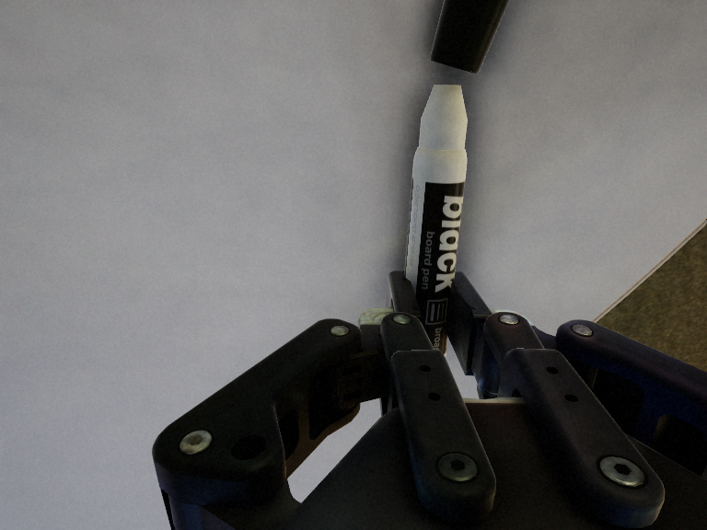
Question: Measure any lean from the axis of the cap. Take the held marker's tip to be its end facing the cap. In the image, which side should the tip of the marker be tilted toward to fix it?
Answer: Right
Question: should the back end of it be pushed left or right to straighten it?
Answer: left
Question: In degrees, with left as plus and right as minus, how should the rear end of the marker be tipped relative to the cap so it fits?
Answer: +14°
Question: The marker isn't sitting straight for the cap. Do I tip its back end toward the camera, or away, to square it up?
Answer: Away
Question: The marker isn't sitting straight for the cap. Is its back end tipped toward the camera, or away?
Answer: Toward
